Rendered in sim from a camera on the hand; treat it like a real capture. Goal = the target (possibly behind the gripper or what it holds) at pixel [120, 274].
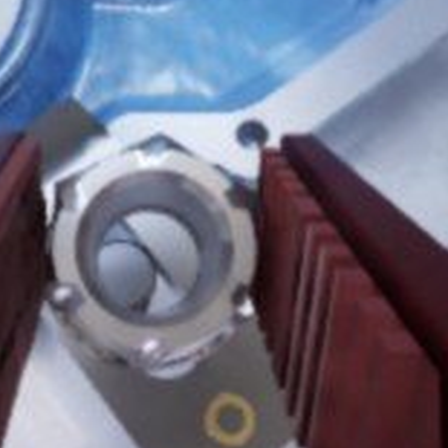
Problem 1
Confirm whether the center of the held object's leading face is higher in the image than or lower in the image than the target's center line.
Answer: Lower

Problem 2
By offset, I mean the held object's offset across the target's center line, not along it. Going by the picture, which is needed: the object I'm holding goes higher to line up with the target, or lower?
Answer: higher

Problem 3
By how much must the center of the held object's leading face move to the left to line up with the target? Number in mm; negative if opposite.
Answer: 4.9
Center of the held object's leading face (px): (148, 262)
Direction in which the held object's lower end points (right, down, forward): [0.01, 0.16, 0.99]
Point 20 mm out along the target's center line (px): (117, 260)
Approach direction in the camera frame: [0.01, 0.22, 0.98]
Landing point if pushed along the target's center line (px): (145, 279)
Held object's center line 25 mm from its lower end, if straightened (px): (152, 232)
